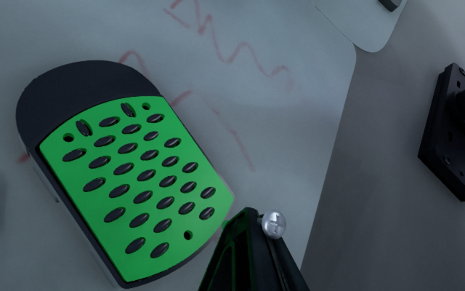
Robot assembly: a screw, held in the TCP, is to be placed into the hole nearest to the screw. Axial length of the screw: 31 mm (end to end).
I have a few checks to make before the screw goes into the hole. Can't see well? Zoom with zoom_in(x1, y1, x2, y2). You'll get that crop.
zoom_in(180, 140, 320, 280)
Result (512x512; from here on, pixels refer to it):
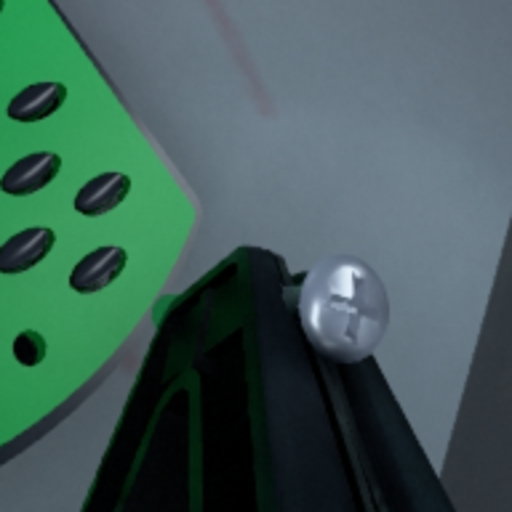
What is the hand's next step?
Tilt the screw's back end 9 deg up in the image and 4 deg farther from the camera, pivoting on its leading end. Shift the screw 3.0 mm up in the image and 1.6 mm closer to the camera. Then slide it straight in.
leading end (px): (168, 314)
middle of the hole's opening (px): (29, 347)
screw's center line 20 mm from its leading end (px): (277, 310)
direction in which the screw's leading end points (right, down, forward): [-0.46, 0.24, 0.85]
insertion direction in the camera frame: [-0.46, 0.41, 0.79]
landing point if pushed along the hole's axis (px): (50, 365)
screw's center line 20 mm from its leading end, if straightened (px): (274, 267)
